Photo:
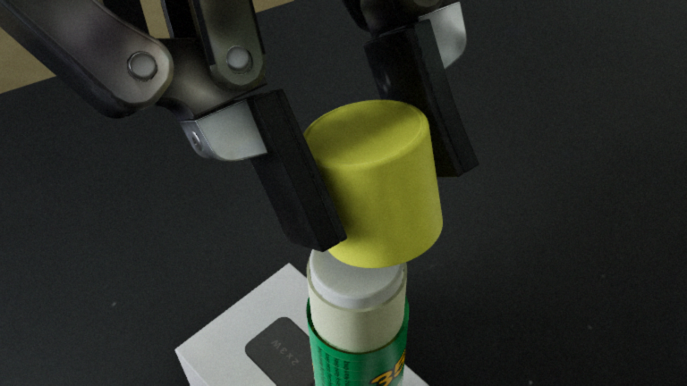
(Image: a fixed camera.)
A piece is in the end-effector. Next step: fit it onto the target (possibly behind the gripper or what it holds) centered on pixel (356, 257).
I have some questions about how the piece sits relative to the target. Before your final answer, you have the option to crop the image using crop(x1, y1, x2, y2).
crop(280, 110, 550, 380)
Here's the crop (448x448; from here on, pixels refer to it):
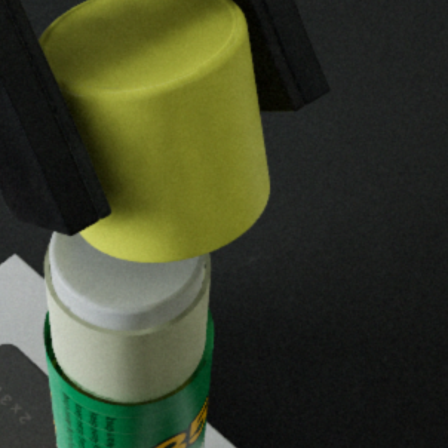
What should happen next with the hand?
Swing the piece's back end 10° right and 12° to the near side, pivoting on its bottom. Shift the piece 6.7 mm left and 2.1 mm to the near side. Then slide it straight on.
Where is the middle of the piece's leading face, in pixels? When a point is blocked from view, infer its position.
x=170, y=195
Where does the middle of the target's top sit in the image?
x=127, y=245
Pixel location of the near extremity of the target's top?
x=125, y=312
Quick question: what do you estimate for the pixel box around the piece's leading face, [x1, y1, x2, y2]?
[73, 136, 270, 263]
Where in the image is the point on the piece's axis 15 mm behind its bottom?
x=154, y=115
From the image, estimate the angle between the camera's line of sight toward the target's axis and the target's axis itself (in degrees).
36°
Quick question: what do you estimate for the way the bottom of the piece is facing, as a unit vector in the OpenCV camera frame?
[0.19, 0.80, 0.57]
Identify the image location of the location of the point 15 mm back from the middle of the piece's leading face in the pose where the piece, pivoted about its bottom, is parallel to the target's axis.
x=172, y=129
